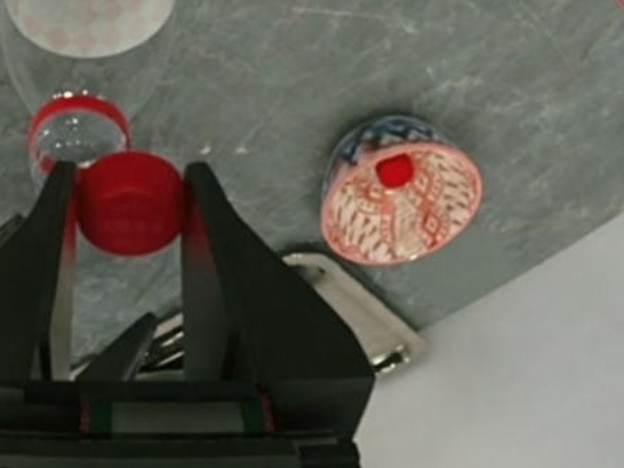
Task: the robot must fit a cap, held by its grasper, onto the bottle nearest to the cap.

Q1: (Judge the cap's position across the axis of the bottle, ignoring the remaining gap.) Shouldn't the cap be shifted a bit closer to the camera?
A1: Yes
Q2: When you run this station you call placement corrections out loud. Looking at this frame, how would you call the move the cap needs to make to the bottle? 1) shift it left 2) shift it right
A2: 1
